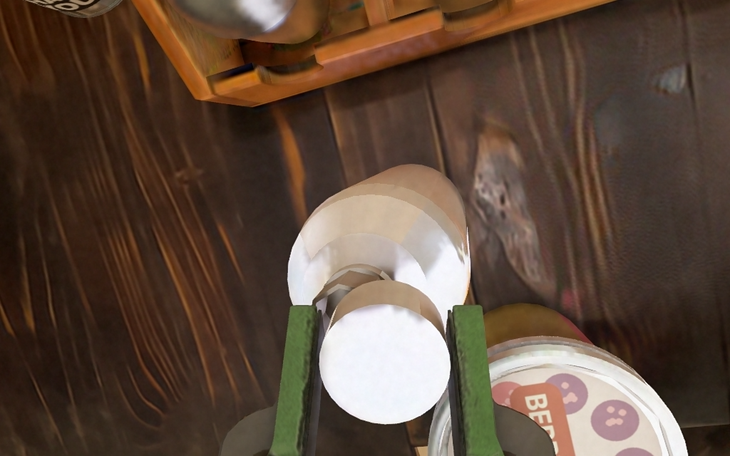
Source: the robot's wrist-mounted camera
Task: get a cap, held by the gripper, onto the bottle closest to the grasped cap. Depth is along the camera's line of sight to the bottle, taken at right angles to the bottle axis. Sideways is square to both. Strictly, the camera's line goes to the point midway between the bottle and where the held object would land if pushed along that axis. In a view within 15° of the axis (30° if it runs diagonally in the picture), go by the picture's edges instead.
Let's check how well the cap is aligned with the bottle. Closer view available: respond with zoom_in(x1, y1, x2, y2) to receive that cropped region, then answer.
zoom_in(240, 160, 520, 440)
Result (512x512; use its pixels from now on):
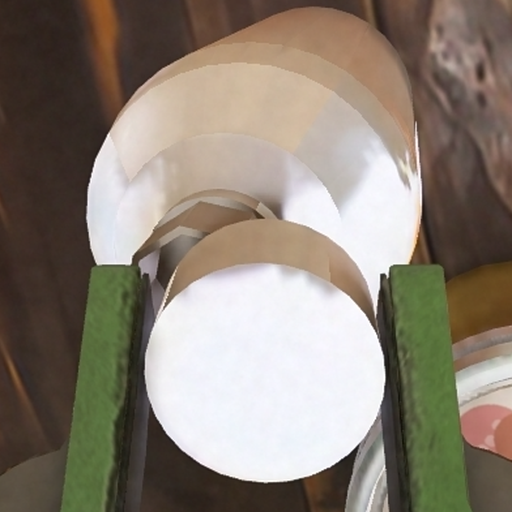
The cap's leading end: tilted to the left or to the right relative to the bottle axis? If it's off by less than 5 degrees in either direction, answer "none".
left
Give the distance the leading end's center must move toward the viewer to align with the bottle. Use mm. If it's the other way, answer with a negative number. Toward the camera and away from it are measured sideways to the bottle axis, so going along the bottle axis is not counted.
-10.3
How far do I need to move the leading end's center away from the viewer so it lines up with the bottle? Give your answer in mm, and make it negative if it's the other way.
10.3
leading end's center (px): [268, 318]
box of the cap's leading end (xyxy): [164, 218, 373, 412]
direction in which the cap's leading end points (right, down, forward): [0.08, -0.22, 0.97]
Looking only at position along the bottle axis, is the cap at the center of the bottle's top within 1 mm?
no
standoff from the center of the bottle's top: 16.4 mm
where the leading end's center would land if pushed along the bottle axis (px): [281, 282]
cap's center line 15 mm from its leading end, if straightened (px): [253, 358]
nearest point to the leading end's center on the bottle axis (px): [174, 337]
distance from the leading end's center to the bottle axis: 15.8 mm
